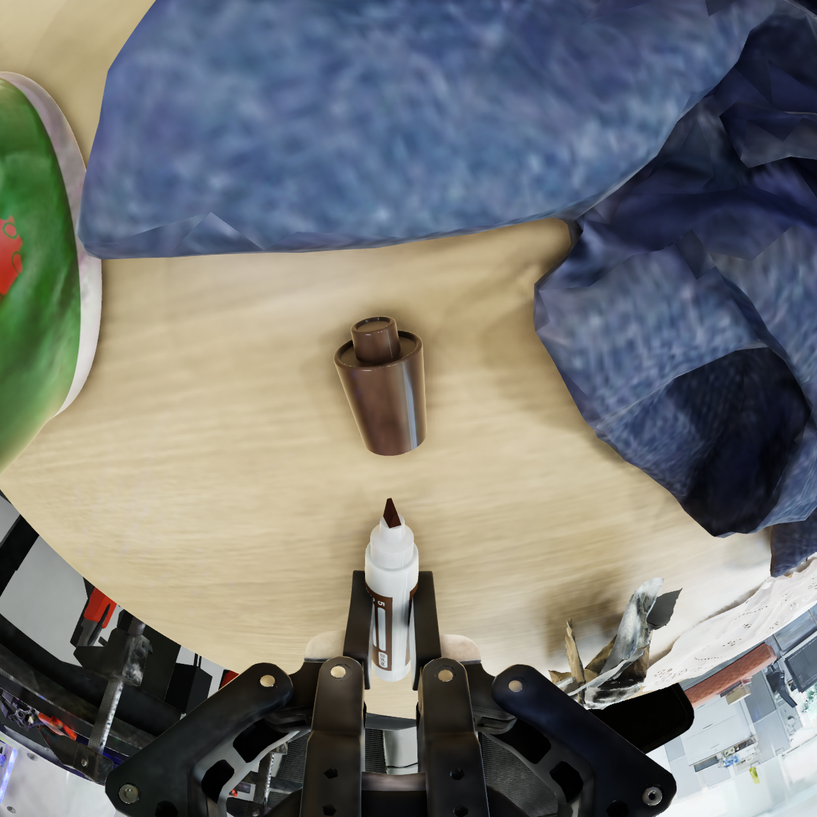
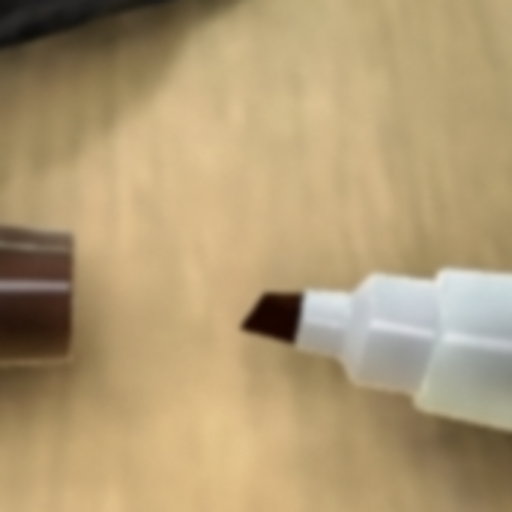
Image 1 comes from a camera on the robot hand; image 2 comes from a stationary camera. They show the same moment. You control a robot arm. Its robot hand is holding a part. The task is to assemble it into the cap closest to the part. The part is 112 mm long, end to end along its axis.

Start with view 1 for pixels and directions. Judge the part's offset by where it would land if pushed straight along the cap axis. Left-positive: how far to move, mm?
-4.6 mm
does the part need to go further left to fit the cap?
no
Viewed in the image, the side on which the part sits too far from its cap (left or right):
Left
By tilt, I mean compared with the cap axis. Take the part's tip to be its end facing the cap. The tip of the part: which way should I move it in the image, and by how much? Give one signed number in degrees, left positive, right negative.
10°
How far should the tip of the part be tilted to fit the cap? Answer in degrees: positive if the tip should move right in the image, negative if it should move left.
-10°
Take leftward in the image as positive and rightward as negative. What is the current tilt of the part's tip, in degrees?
-10°
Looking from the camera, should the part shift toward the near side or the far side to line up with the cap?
Far side
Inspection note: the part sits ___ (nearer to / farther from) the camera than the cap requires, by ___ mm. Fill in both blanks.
Nearer to, 2.5 mm
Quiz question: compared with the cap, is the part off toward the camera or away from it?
Toward it
